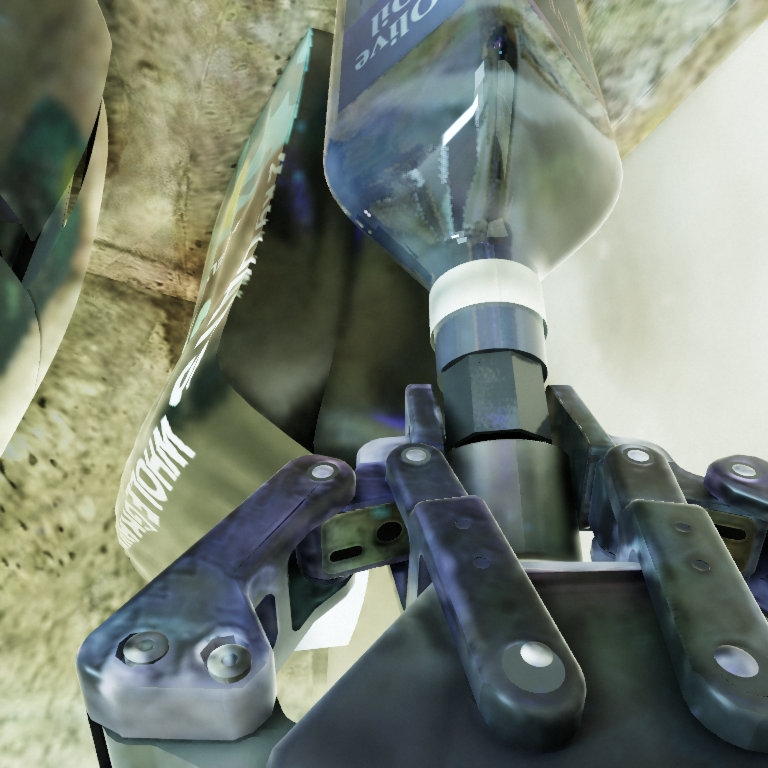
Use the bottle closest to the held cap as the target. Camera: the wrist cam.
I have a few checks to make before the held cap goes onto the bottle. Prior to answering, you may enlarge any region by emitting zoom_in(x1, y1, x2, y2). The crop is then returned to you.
zoom_in(410, 370, 600, 560)
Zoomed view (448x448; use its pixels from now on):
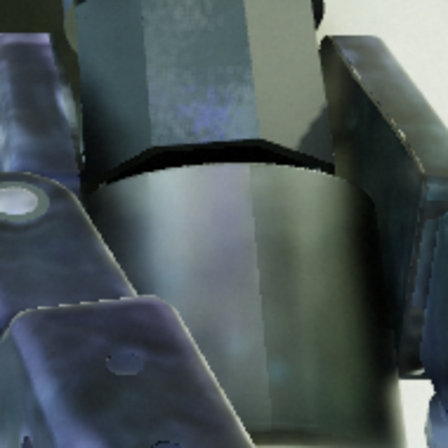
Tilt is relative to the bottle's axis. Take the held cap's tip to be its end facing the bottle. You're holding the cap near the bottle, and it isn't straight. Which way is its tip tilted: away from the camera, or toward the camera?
toward
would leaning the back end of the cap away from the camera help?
no
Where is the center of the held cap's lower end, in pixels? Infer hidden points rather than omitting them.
(215, 222)
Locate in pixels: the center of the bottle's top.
(210, 195)
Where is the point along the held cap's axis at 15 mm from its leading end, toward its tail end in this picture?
(226, 366)
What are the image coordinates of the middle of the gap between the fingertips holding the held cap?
(183, 105)
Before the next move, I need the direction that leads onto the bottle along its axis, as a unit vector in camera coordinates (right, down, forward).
[0.00, -0.86, 0.51]
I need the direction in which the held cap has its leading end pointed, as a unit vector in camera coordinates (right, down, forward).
[0.01, -0.89, 0.46]
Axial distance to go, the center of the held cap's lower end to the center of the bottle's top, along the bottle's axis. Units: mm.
2.9 mm
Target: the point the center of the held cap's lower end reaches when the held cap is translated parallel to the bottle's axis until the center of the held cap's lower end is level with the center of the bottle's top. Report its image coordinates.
(212, 196)
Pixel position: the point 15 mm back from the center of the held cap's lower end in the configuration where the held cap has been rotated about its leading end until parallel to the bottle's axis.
(229, 363)
